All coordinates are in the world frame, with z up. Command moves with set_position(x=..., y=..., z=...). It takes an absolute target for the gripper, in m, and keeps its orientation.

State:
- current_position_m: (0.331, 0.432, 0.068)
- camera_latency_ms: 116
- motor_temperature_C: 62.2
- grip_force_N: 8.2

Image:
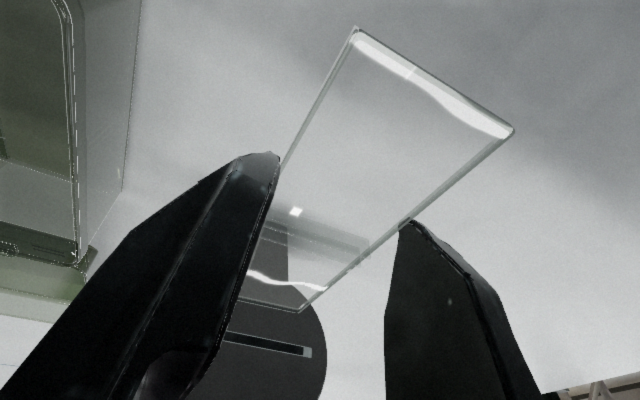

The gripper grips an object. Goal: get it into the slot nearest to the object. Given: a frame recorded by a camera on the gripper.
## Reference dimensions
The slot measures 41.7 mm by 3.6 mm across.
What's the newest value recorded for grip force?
8.2 N
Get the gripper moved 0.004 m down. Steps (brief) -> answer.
Now at (0.331, 0.432, 0.068)
Move by (0.000, 0.000, -0.004)
x: 0.331 + 0.000 = 0.331
y: 0.432 + 0.000 = 0.432
z: 0.068 - 0.004 = 0.064
Final answer: set_position(x=0.331, y=0.432, z=0.064)
